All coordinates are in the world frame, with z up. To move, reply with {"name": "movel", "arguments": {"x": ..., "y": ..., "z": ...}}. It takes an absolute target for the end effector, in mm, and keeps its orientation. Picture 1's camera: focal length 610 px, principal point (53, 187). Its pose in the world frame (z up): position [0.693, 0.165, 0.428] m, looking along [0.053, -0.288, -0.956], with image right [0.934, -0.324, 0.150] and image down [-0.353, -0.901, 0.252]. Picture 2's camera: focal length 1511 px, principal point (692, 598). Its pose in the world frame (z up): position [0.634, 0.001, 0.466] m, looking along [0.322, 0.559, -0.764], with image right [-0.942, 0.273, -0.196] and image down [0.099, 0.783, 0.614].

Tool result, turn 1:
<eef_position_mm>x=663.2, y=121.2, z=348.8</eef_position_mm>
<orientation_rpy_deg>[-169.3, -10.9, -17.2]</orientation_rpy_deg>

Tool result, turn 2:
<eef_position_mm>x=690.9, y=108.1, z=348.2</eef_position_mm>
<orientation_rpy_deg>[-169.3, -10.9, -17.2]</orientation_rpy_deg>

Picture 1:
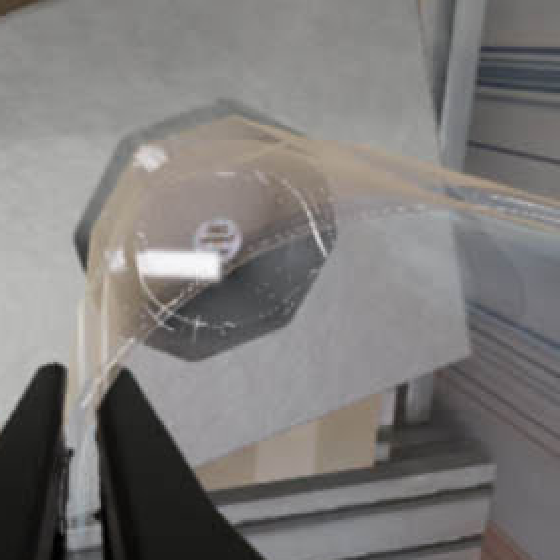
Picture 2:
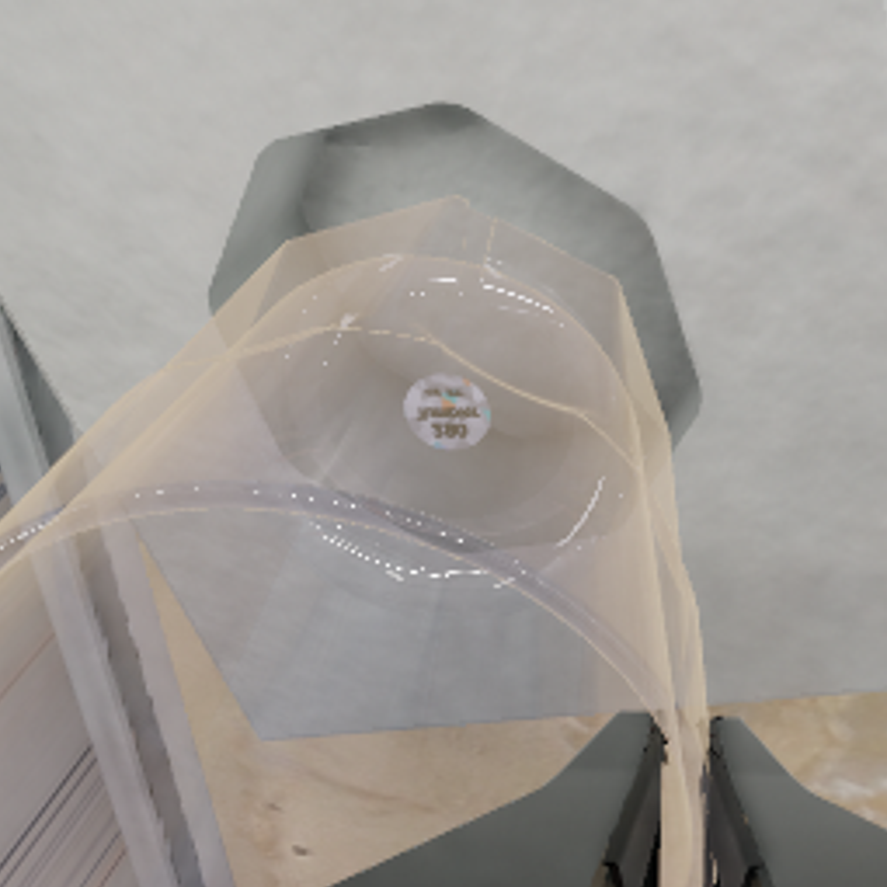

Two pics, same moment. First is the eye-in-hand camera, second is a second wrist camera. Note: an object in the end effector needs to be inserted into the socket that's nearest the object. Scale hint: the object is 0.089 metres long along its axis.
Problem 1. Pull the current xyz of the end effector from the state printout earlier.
x=690.9, y=108.1, z=348.2
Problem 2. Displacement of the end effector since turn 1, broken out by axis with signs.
x=27.7, y=-13.1, z=-0.6
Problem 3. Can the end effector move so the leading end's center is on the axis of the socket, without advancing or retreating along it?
{"name": "movel", "arguments": {"x": 692.1, "y": 104.1, "z": 348.2}}
